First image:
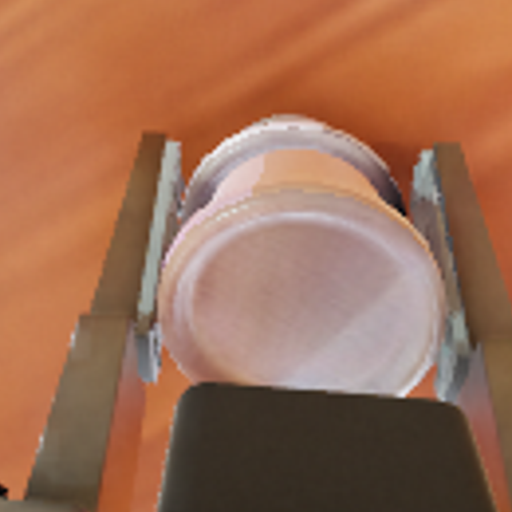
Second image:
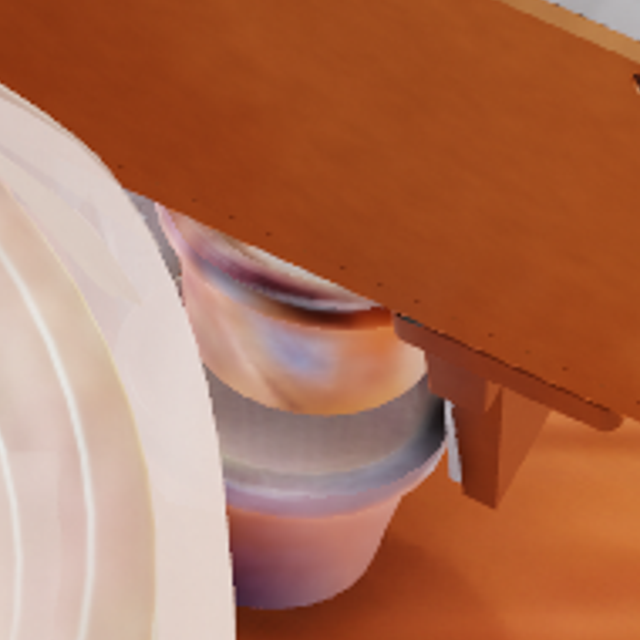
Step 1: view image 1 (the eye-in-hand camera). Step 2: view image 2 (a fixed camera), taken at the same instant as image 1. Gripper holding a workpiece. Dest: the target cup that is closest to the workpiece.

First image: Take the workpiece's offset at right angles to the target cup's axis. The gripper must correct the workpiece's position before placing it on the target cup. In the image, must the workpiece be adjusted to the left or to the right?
To the left

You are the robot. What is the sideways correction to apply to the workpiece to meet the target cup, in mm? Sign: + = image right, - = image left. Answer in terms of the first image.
-0.7 mm

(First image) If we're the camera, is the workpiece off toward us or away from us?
toward us

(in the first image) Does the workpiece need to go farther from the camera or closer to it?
Farther from the camera, by 4.5 mm.

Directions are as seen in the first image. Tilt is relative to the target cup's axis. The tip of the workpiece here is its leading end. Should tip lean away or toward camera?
away

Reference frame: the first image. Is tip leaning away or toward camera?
toward
